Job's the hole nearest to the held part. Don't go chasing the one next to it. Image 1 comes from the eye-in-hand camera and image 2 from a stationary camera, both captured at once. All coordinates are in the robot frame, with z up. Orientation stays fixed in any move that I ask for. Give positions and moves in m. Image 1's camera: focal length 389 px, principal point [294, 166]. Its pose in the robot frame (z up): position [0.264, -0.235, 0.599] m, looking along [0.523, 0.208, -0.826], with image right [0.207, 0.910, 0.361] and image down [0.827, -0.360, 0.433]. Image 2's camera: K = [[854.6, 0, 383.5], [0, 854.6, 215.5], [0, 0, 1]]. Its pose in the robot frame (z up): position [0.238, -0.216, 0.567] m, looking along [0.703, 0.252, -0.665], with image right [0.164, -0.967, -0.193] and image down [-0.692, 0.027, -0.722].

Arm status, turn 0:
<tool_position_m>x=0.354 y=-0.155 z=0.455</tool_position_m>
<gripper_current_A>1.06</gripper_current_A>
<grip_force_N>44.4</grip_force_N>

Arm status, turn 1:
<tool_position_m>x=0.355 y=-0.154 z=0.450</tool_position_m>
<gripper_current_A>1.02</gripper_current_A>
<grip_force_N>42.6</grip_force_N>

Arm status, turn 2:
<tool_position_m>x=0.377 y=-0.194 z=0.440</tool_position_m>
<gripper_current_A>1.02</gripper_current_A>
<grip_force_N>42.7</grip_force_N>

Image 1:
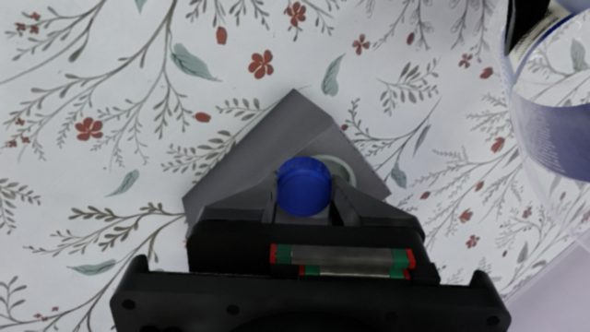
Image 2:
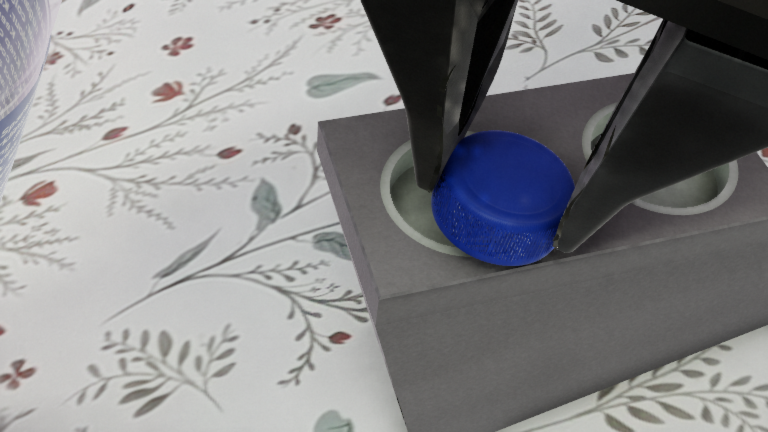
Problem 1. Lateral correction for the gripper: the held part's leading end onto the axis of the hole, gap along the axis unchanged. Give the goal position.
x=0.384 y=-0.187 z=0.443
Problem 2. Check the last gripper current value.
1.02 A
